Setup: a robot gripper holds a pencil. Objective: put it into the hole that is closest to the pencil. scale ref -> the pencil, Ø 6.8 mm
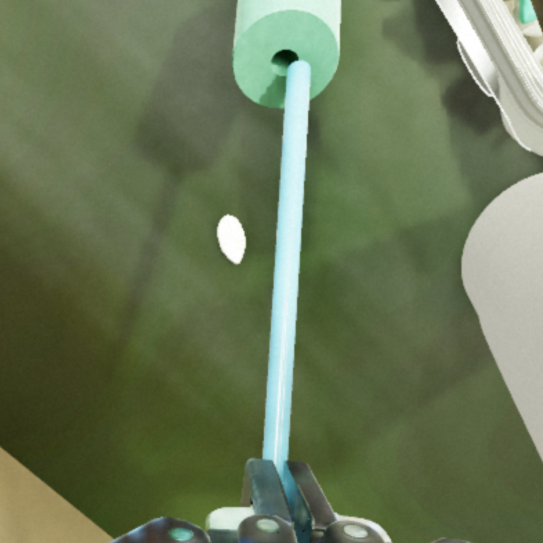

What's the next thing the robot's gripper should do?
Swing the pencil's tail end 12° toward the viewer, pivoting on its leading end. Move the pencil 4.2 mm to the left. Then push it straight in.
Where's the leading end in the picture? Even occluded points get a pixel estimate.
(299, 67)
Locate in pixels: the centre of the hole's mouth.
(284, 62)
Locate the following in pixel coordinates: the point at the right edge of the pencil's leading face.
(310, 66)
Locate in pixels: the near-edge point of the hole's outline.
(285, 49)
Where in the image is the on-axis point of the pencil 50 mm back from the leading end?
(289, 228)
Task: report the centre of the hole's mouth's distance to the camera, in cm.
22.2 cm
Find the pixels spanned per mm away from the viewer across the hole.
3.2
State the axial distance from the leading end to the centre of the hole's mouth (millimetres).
2.1 mm
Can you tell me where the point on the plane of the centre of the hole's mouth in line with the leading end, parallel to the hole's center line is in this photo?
(299, 62)
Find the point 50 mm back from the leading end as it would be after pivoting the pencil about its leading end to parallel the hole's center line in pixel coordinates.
(292, 205)
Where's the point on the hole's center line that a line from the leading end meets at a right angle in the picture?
(284, 68)
